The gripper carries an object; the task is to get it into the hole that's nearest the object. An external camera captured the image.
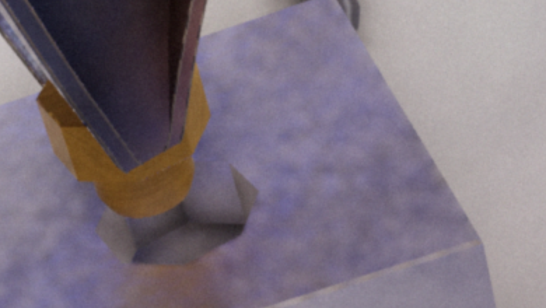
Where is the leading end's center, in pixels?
(149, 190)
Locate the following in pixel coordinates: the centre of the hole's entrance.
(175, 211)
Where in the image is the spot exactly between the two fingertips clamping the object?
(119, 117)
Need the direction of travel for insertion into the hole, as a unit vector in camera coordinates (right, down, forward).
[0.32, 0.77, 0.55]
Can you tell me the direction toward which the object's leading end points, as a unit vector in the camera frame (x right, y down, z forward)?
[0.30, 0.79, 0.54]
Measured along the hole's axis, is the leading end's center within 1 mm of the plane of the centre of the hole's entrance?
Yes
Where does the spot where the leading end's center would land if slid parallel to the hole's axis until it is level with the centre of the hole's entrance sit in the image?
(149, 192)
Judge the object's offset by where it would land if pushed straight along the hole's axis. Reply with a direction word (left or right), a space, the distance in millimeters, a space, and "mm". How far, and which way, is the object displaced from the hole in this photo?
left 3.0 mm
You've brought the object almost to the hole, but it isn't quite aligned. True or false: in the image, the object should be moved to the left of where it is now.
False
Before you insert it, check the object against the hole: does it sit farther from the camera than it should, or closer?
Farther
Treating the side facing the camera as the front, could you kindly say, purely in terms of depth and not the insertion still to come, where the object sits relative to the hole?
Behind it
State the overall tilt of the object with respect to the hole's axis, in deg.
1
